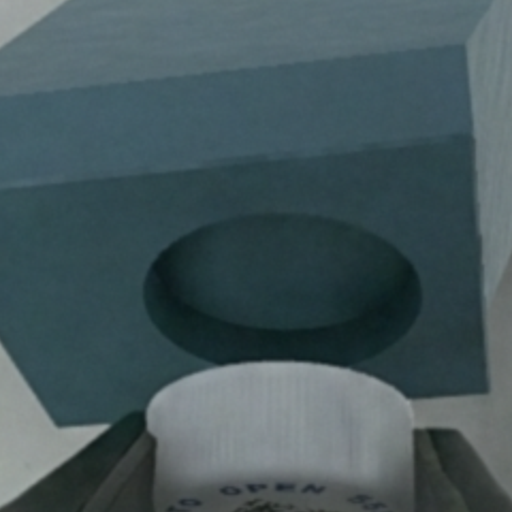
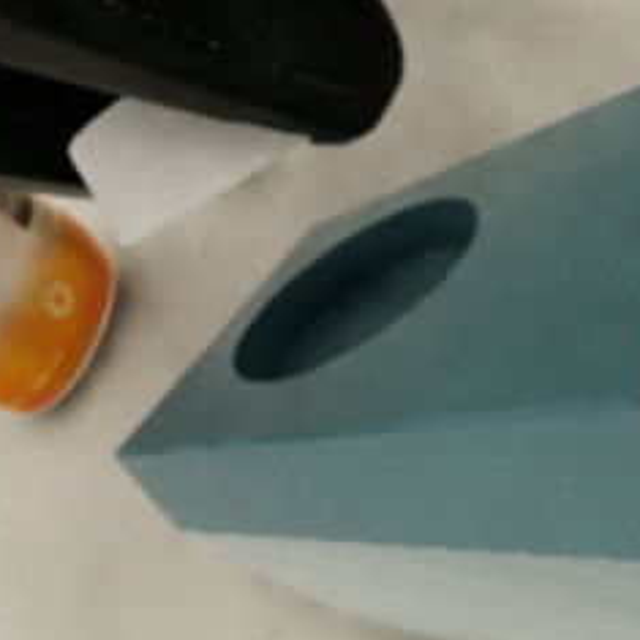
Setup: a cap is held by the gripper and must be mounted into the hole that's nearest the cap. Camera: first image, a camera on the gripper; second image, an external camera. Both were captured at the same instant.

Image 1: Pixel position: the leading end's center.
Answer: (280, 418)
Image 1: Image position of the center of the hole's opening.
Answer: (282, 301)
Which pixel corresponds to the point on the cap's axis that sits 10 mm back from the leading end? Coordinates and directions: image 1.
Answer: (279, 501)
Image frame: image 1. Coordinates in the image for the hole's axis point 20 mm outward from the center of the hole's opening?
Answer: (281, 442)
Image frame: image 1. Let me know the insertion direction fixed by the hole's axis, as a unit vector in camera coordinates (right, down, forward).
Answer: [0.00, -0.84, 0.54]
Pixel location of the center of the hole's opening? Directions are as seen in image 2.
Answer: (347, 284)
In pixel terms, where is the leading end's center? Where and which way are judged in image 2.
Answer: (236, 176)
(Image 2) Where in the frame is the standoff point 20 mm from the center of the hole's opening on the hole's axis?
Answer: (251, 151)
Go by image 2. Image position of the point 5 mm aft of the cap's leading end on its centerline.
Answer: (214, 138)
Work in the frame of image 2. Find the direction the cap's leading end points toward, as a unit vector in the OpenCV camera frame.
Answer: [0.51, 0.85, 0.14]
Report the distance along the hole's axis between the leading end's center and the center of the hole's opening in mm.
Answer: 19.0 mm
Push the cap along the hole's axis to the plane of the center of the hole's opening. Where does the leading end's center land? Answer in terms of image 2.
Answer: (330, 304)
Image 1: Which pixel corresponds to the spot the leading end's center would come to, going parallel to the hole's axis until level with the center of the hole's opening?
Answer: (282, 283)
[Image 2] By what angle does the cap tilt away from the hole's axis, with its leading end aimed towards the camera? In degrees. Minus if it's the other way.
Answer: 4
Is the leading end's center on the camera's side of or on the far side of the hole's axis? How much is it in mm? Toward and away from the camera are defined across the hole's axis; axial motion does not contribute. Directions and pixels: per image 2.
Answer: 2.3 mm to the camera's side
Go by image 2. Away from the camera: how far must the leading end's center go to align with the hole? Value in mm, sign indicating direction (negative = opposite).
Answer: 2.3
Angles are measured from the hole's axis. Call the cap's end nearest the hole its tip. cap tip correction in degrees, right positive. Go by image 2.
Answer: 5
